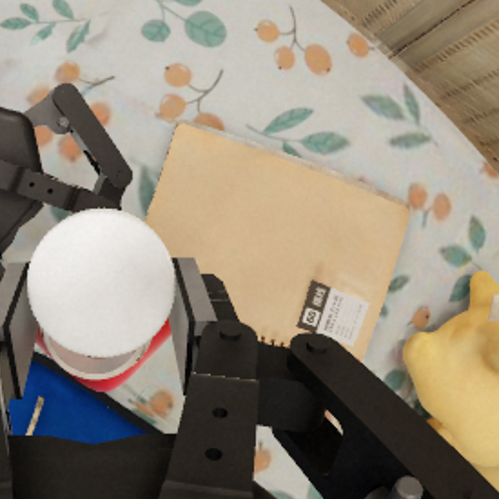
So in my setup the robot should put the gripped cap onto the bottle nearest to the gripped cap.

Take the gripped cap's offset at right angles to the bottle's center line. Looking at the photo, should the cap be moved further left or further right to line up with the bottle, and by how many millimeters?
Further left, 2.6 mm
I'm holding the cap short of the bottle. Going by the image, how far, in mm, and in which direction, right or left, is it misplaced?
2.6 mm, right
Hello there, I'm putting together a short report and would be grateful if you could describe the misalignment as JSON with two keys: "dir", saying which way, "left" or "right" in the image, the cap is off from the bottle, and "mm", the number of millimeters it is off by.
{"dir": "right", "mm": 2.6}
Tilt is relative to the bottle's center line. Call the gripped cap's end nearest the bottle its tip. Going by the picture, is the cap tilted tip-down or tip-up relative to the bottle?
tip-up
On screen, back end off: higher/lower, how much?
Lower, 6°
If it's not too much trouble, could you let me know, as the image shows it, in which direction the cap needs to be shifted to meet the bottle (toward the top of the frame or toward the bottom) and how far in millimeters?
Toward the bottom of the frame, 17.1 mm
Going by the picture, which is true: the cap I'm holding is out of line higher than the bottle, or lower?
higher
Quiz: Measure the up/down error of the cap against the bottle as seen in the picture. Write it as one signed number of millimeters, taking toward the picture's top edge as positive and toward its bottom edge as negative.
+17.1 mm
